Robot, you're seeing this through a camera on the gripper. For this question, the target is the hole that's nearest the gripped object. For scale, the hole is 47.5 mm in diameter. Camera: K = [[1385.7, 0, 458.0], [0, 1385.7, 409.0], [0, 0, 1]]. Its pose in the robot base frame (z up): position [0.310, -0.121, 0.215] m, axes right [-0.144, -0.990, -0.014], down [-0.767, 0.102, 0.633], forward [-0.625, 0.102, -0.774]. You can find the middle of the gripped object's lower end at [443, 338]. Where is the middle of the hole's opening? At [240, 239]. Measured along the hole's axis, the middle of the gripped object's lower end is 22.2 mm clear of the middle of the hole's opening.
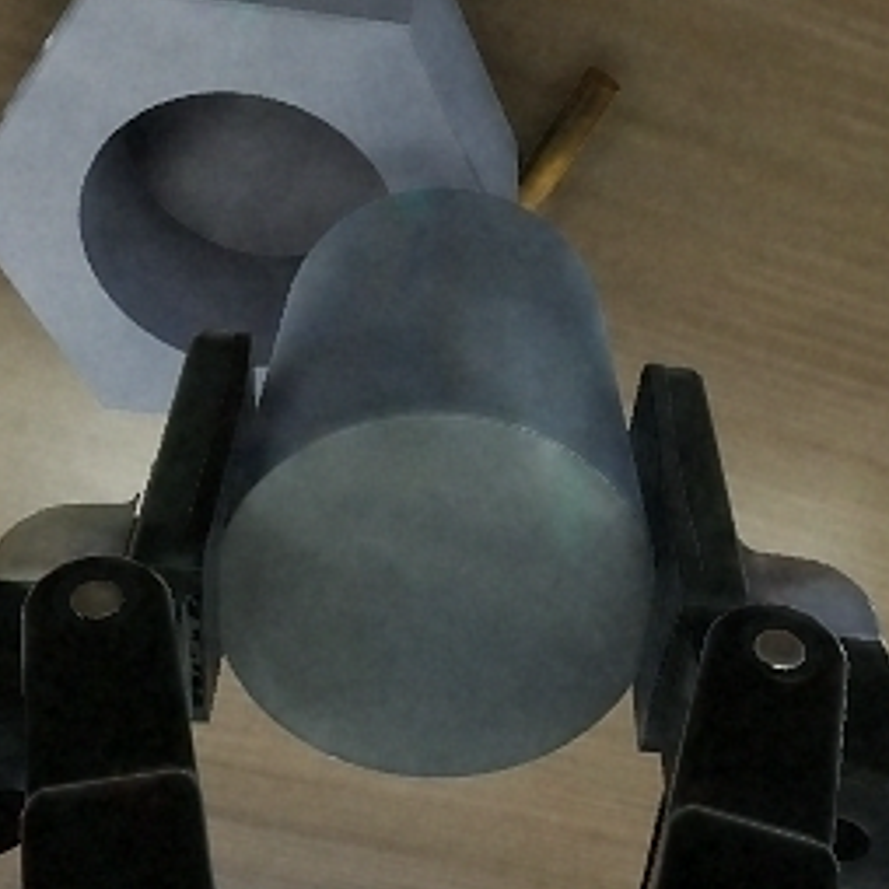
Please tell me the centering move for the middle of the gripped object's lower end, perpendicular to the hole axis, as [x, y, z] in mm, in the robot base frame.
[6.0, 30.0, 0.0]

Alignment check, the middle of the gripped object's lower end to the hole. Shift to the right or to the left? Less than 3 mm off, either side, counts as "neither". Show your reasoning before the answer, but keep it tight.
Leading end at [443, 338], hole at [240, 239]
Gap along the axis ≈ 22.2 mm
Pushed straight in, it lands at [447, 249]
Its miss has a component of 205.6 px to the right
Scale that way ≈ 6.77 px/mm
Offset = 205.6 / 6.77 = 30.4 mm
Answer: Left

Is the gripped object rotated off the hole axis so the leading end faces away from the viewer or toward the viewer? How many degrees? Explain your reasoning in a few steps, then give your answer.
Leading end at [443, 338]
50 mm back along its center line: [437, 541]
If it were straight, that would be at [433, 612]
The difference has a component of 64.4 px toward the viewer
At about 6.61 px/mm, that's 64.4 / 6.61 = 9.7 mm
Its back end leans asin(9.7 / 50) = 11° that way, so its leading end points away from the viewer
Answer: 11° away

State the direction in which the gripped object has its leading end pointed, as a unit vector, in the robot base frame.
[-0.19, 0.04, -0.98]

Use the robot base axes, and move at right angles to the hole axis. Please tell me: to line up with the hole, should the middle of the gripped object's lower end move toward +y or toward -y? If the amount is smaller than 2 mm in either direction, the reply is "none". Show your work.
Move to the right ≈ -30.4 mm, along [-0.31, -0.95, 0.00]
Move away from the viewer ≈ 3.7 mm, along [-0.95, 0.31, 0.00]
y: -30.4 × -0.95 + 3.7 × 0.31 = 30.0 mm
Answer: +y

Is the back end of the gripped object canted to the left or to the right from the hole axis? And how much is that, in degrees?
1° left

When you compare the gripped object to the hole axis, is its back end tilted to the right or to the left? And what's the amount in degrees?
1° left

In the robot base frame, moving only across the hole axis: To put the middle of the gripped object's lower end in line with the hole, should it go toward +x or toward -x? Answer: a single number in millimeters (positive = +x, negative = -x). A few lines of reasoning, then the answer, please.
Move to the right ≈ -30.4 mm, along [-0.31, -0.95, 0.00]
Move away from the viewer ≈ 3.7 mm, along [-0.95, 0.31, 0.00]
x: -30.4 × -0.31 + 3.7 × -0.95 = 5.9 mm
Answer: 5.9
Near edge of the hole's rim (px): [253, 94]
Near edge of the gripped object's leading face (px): [472, 188]
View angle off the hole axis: 34°
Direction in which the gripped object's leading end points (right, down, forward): [0.00, -0.47, 0.88]
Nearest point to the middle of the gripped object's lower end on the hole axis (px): [218, 327]
